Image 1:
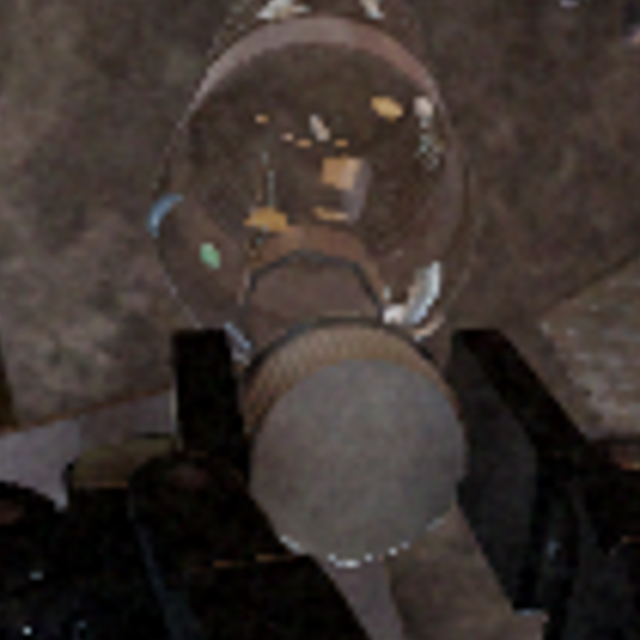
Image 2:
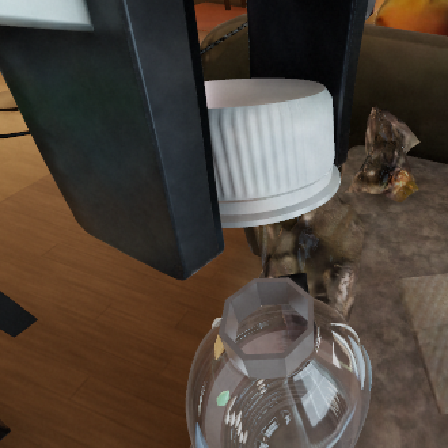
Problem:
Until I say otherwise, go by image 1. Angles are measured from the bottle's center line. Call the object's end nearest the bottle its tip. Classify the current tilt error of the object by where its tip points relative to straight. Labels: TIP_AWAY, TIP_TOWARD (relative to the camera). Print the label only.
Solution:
TIP_AWAY

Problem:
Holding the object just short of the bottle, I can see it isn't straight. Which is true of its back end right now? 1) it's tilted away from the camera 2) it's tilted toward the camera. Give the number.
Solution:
2

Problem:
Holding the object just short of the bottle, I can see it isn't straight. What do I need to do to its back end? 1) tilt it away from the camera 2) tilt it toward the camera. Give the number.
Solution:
1

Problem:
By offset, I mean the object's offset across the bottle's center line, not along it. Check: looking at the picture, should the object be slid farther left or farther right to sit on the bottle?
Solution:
Farther left

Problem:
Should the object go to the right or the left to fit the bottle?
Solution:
It should go to the left.

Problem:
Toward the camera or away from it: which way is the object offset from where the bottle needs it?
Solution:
Toward

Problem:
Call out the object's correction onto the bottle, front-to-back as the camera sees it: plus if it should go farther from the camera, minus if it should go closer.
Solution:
+1.5 mm

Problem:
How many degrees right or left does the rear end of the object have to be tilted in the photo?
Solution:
10° left.
